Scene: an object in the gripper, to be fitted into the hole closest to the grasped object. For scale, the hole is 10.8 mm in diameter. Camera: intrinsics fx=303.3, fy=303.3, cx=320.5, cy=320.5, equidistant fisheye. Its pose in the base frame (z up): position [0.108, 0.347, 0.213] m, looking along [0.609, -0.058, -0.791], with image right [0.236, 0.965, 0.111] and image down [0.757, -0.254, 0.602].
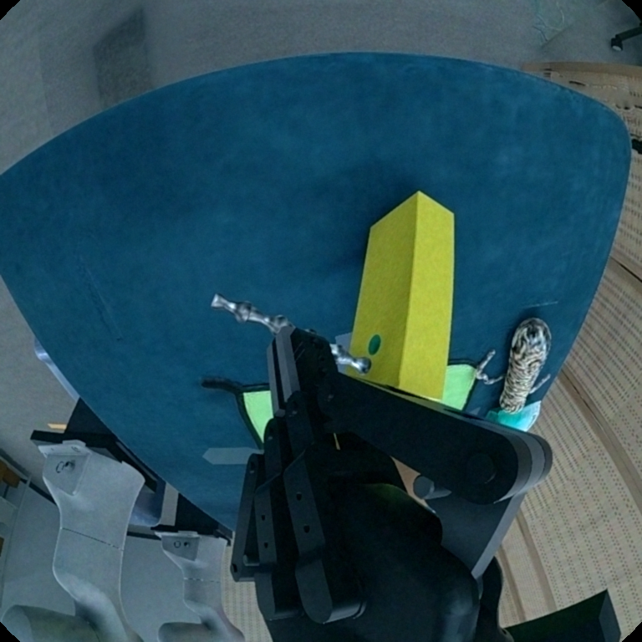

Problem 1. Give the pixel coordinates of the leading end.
(365, 366)

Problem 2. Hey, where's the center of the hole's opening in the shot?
(374, 344)

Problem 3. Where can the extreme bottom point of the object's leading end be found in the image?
(362, 375)

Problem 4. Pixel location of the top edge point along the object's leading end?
(369, 358)

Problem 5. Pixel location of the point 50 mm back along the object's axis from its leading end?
(280, 330)

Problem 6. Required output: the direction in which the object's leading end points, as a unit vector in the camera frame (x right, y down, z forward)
[0.83, 0.39, 0.40]

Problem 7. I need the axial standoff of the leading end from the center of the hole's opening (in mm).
7.2 mm

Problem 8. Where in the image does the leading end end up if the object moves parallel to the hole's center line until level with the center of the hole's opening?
(376, 369)

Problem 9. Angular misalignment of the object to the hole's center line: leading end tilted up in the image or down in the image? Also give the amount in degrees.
down, 6 degrees

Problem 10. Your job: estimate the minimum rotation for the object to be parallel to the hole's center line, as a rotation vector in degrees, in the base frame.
[-1, 0, 7]

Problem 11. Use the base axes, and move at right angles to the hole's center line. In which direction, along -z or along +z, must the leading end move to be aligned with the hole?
-z

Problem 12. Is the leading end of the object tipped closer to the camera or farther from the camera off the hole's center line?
farther

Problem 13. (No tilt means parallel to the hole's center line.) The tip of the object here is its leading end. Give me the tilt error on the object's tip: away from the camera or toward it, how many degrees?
Away from the camera, 4°

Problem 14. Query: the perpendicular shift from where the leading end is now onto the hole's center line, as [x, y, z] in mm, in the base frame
[-3.3, 2.8, -15.5]

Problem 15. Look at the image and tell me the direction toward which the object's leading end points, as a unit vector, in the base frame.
[0.73, 0.68, 0.01]

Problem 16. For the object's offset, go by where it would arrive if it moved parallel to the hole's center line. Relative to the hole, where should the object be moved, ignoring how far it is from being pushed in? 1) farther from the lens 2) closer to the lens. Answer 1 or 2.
1

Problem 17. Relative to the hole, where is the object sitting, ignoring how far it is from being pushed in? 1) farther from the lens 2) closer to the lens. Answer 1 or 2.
2
